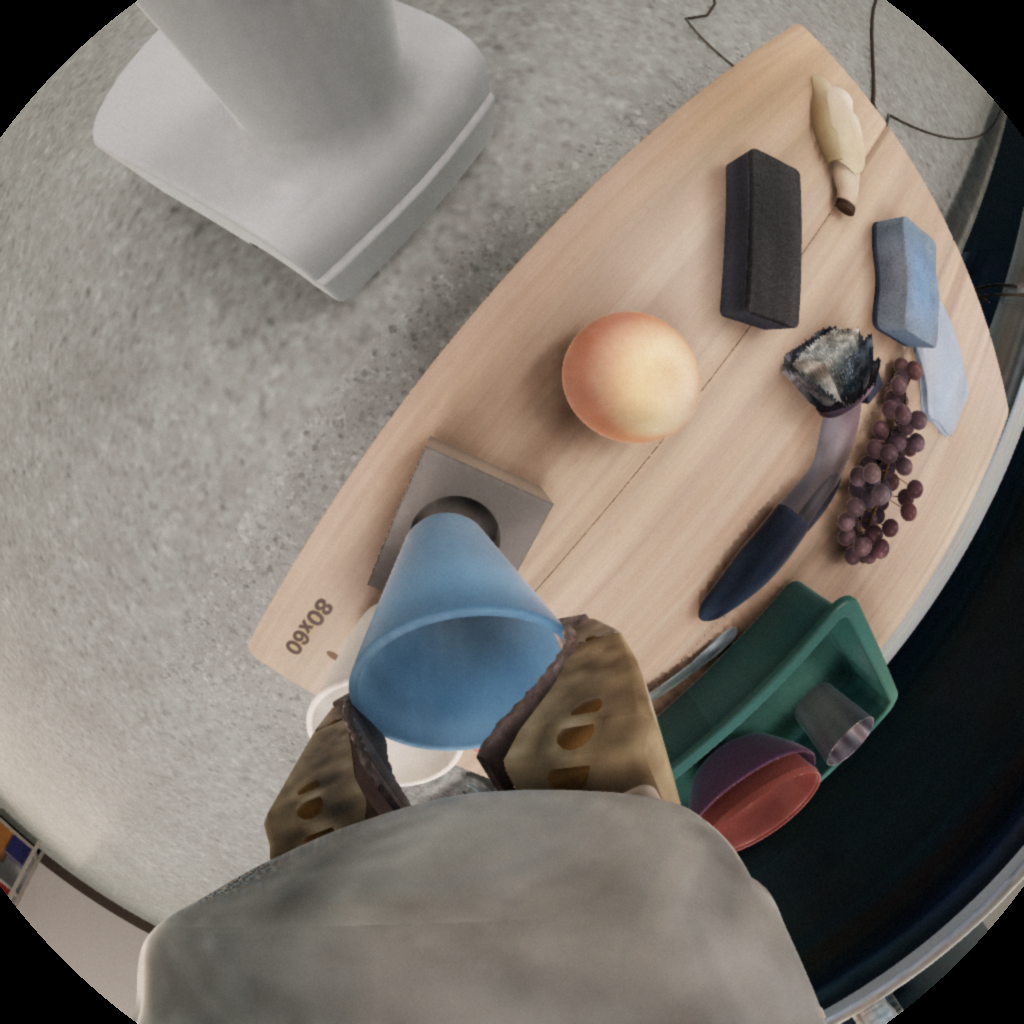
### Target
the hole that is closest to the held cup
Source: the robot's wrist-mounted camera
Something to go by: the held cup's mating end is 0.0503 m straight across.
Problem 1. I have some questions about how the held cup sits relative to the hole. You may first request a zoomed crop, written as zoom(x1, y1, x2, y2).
zoom(320, 410, 710, 800)
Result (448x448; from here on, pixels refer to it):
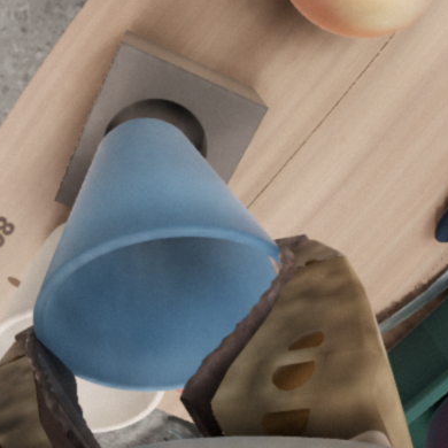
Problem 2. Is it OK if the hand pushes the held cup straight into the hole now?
Not yet. Swing the held cup's tail end 6° left and 13° closer to the camera, pivoting on its leading end. Move the held cup 5 mm right and 4 mm farther from the camera. Then guide it straight in.
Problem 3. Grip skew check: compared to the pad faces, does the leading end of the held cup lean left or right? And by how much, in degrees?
0°
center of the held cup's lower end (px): [143, 156]
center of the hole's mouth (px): [154, 149]
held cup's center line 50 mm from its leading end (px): [156, 234]
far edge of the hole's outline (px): [154, 196]
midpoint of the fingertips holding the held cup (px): [172, 300]
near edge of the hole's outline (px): [155, 98]
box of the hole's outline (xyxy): [102, 98, 206, 196]
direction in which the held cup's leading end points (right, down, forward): [-0.21, -0.51, 0.84]
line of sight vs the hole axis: 21°
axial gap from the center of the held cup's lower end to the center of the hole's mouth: 18 mm
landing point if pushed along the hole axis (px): [144, 142]
